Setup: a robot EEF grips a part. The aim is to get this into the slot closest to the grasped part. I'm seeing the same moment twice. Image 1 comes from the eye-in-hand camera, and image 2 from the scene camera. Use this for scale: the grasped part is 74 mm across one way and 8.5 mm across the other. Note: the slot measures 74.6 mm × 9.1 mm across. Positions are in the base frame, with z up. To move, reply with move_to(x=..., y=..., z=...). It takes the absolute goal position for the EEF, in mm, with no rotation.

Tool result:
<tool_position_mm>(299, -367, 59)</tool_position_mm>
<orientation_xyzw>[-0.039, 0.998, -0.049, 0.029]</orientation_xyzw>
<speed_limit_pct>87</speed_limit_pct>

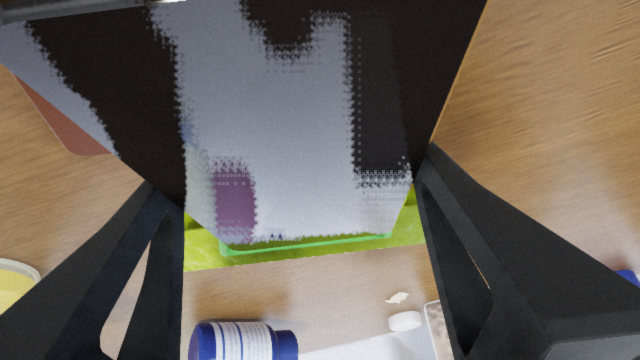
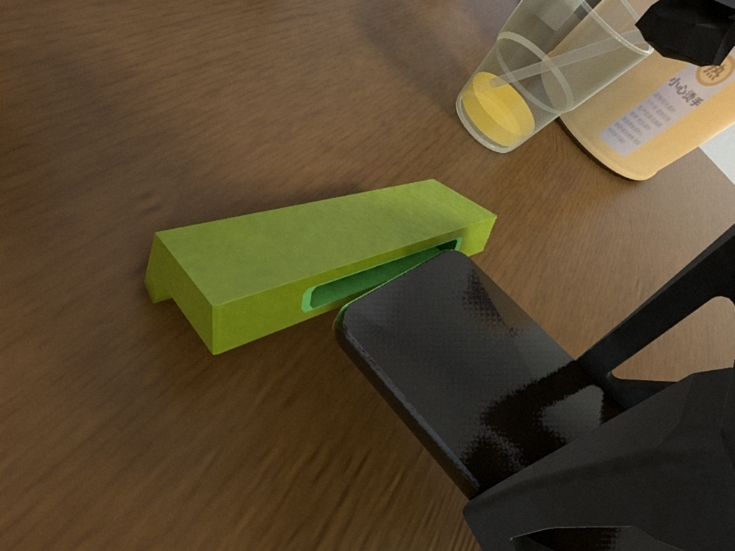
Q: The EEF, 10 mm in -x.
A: move_to(x=289, y=-367, z=59)
